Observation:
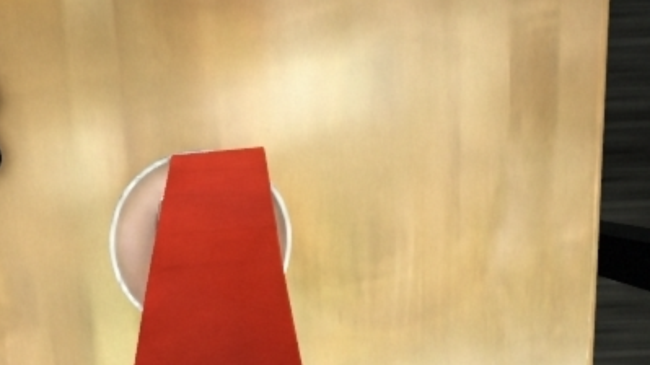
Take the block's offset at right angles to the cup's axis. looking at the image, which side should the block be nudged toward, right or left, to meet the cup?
left
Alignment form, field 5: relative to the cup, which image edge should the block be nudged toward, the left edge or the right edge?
Left edge
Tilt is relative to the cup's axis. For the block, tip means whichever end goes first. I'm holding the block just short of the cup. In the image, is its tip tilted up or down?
Up
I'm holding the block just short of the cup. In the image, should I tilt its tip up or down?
Down
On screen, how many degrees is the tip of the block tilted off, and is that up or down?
20°, up
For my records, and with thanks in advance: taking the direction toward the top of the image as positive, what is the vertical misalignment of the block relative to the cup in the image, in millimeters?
+22.7 mm
